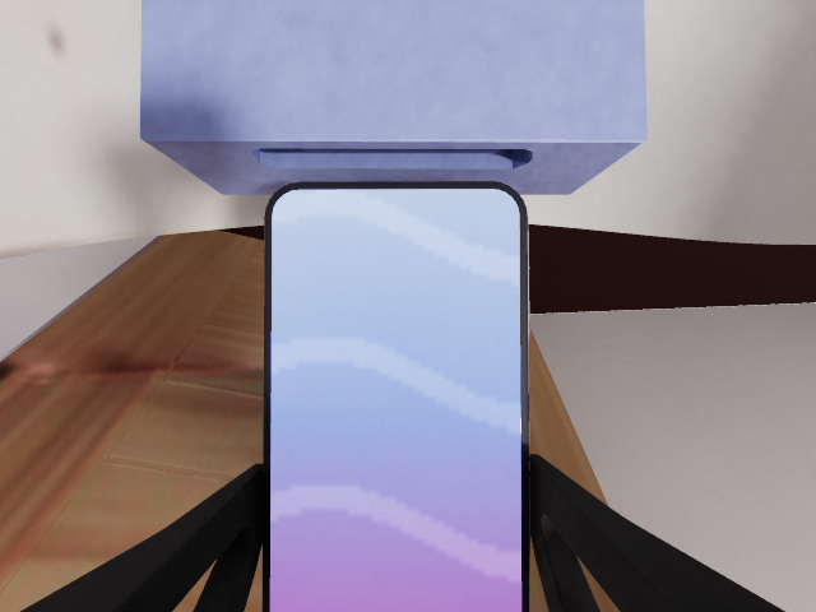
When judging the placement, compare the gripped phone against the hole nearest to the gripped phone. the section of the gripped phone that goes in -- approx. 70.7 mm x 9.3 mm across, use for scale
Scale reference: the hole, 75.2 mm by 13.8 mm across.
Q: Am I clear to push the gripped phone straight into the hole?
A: Yes. It's lined up and straight, so push it straight in.
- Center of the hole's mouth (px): (394, 159)
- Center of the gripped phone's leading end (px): (397, 182)
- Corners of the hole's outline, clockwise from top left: (246, 148), (538, 149), (522, 169), (265, 168)
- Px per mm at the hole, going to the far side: 1.4
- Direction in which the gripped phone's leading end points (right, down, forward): [0.00, -1.00, 0.02]
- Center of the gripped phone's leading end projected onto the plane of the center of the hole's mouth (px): (396, 157)
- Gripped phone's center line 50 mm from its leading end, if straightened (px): (398, 368)
